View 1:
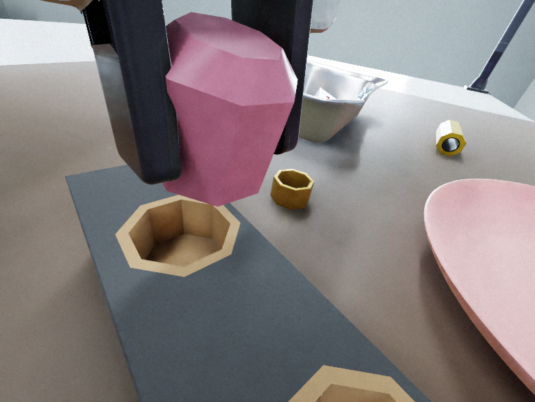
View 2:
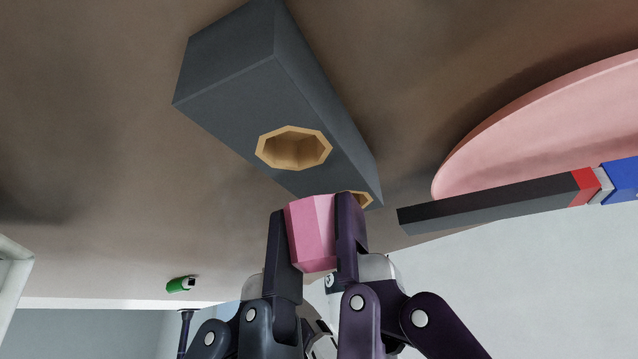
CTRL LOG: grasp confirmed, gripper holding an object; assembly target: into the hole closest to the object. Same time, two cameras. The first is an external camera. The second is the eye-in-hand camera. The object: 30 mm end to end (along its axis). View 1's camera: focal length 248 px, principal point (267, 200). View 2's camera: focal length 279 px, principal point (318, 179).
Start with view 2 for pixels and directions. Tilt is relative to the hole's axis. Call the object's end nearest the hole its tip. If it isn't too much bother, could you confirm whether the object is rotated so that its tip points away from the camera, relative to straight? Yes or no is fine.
No

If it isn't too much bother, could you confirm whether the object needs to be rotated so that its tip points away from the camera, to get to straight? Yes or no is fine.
Yes

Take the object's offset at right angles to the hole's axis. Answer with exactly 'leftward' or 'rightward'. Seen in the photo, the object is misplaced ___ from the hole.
rightward

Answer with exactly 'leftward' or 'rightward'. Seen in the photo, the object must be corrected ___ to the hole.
leftward

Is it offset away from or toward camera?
Away

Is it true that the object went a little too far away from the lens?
Yes

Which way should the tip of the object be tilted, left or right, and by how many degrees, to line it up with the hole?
Right, 7 degrees

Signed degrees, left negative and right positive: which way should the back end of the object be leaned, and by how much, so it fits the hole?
-7°
